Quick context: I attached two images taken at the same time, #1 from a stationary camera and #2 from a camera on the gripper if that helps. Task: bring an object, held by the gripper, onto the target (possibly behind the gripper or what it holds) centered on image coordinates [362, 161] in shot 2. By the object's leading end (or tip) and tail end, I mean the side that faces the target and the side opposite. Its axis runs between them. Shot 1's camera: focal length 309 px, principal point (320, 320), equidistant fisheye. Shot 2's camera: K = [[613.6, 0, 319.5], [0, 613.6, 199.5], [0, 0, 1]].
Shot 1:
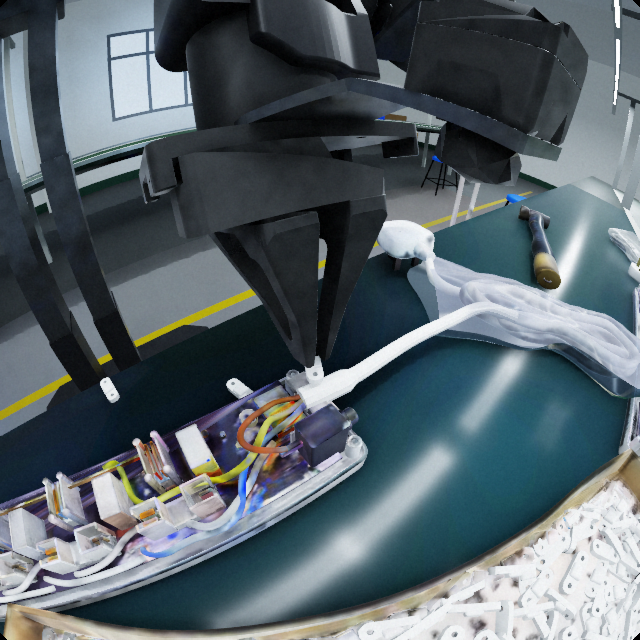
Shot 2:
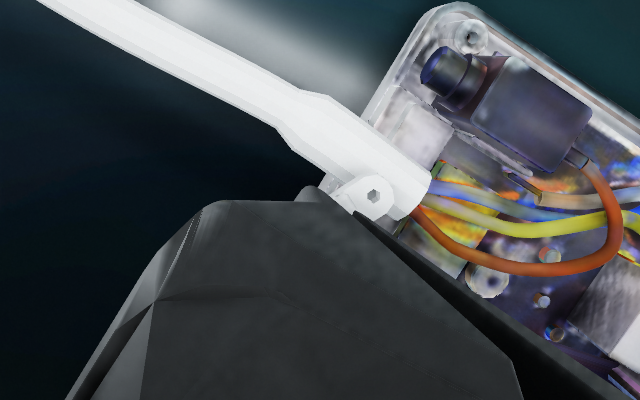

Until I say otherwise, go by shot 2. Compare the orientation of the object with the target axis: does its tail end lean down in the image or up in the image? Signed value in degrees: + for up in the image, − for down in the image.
1
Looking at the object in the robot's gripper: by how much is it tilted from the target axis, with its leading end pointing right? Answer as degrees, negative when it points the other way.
-1
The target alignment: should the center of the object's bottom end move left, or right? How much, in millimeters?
right, 4.8 mm
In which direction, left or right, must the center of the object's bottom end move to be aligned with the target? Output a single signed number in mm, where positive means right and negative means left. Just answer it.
4.8
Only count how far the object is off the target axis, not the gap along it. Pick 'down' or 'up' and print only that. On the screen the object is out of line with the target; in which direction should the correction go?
up
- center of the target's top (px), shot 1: (327, 382)
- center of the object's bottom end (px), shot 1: (312, 366)
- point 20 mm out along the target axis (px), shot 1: (329, 352)
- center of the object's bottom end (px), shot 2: (337, 213)
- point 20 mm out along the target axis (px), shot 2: (388, 184)
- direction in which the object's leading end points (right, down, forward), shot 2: [-0.15, -0.22, 0.97]
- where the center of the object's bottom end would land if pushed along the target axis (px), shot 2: (336, 211)
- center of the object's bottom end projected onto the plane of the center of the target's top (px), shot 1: (312, 368)
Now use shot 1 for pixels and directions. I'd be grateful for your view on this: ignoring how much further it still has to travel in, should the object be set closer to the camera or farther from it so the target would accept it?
closer
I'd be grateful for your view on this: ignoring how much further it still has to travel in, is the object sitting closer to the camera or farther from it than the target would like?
farther
